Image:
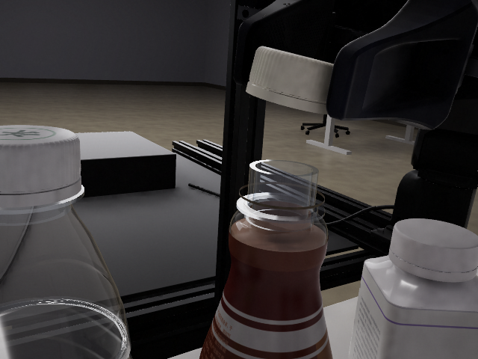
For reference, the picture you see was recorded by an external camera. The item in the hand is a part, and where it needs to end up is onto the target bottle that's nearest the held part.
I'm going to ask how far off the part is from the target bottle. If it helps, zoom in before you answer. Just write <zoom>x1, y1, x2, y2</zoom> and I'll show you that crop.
<zoom>190, 40, 380, 230</zoom>
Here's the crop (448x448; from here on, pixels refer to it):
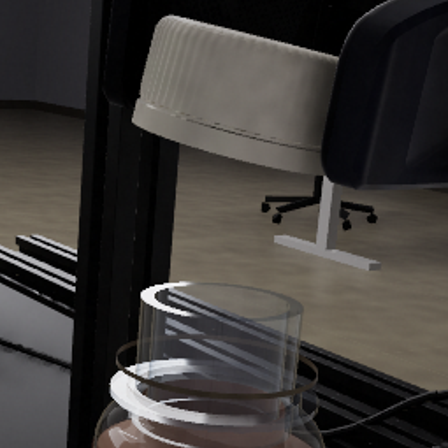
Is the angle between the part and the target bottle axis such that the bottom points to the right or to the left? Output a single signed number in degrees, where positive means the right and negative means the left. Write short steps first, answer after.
Bottom at (234, 145)
10 mm back along its center line: (252, 79)
If it were straight, that would be at (240, 77)
The difference has a component of 12.1 px to the right
At about 6.81 px/mm, that's 12.1 / 6.81 = 1.8 mm
Its tail end leans asin(1.8 / 10) = 10° that way, so its bottom points to the left
Answer: -10
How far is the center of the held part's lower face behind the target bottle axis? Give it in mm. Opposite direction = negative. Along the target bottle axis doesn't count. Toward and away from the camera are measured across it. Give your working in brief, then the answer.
Bottom at (234, 145), target bottle at (222, 300)
Gap along the axis ≈ 23.9 mm
Pushed straight on, it lands at (220, 300)
Its miss has a component of 0.2 px toward the viewer
Scale that way ≈ 1.47 px/mm
Offset = 0.2 / 1.47 = 0.1 mm
Answer: -0.1
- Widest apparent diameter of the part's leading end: 211 px
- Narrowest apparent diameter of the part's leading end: 23 px
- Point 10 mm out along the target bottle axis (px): (227, 237)
